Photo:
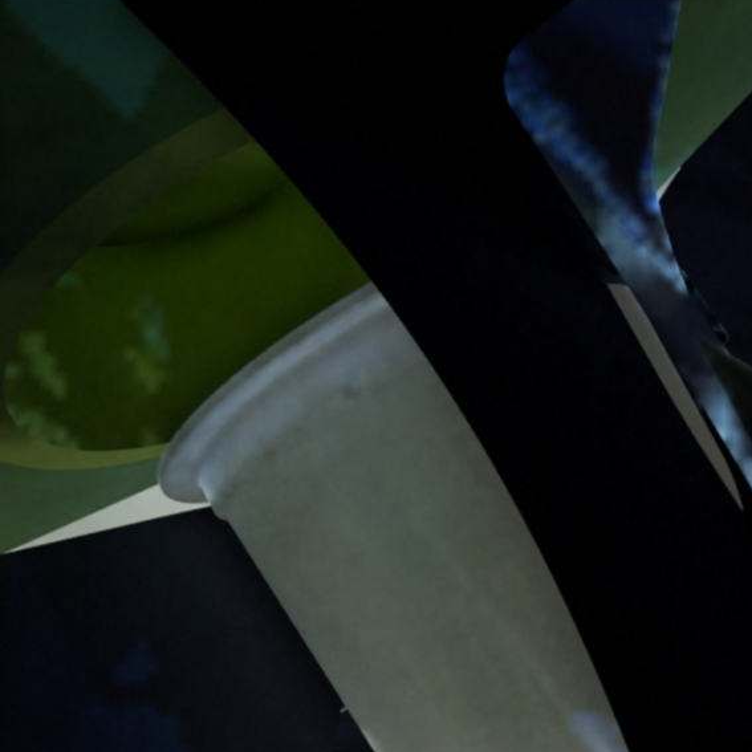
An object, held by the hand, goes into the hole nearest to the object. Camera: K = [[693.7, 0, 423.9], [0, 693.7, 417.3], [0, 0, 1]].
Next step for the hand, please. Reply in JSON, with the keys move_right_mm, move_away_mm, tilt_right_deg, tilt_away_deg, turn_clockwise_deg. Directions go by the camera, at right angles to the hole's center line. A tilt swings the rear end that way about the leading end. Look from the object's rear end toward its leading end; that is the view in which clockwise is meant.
{"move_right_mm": -4.9, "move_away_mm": -6.1, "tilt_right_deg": 0, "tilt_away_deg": 0, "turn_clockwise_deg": 0}

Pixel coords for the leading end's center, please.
x=408, y=368

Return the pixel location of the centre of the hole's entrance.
x=312, y=306

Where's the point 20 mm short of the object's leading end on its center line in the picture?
x=512, y=547

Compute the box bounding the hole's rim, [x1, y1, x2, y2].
[4, 84, 555, 449]

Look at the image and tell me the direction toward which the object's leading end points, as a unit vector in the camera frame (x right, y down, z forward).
[-0.49, -0.85, 0.16]

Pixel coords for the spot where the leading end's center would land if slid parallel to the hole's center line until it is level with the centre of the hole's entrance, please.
x=367, y=300

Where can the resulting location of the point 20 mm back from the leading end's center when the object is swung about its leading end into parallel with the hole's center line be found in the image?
x=513, y=546
